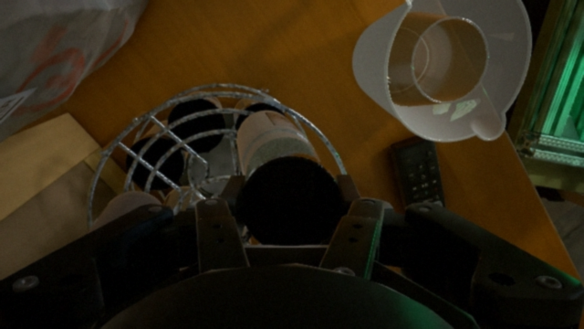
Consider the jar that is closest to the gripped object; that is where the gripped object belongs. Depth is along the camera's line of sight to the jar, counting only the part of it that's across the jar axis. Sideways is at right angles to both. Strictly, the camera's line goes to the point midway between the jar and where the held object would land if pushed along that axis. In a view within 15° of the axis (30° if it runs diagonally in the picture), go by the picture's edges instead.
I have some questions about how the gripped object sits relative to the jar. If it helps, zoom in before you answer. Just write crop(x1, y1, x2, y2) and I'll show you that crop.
crop(180, 80, 380, 280)
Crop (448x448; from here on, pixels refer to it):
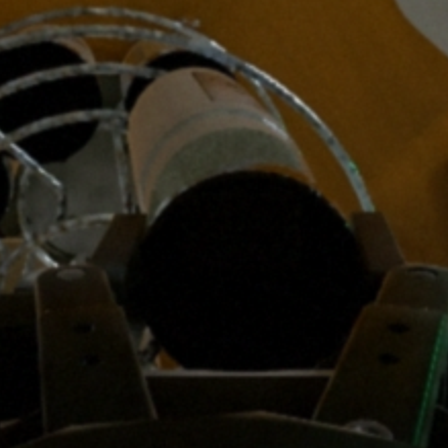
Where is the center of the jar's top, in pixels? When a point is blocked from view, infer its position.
(226, 194)
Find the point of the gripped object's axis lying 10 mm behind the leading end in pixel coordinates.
(249, 279)
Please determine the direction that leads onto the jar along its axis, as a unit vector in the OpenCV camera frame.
[-0.18, -0.27, 0.95]
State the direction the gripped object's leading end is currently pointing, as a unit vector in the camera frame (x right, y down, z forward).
[-0.02, -0.20, 0.98]
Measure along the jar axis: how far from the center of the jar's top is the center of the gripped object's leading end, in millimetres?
30.2 mm
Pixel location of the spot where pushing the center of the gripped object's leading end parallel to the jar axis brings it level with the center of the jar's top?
(227, 221)
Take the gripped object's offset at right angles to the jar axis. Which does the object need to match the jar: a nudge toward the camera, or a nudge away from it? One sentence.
It needs a nudge toward the camera.
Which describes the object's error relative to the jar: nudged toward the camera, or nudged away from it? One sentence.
It's nudged away from the camera.
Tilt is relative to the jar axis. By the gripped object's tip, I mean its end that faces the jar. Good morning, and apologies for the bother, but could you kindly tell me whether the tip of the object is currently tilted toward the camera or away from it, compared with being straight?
Away
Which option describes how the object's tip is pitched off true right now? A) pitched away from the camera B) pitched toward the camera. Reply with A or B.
A
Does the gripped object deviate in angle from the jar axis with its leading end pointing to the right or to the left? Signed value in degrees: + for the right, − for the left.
7
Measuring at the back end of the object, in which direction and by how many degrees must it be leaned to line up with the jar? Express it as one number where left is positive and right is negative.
-7°
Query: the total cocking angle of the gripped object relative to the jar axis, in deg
10°
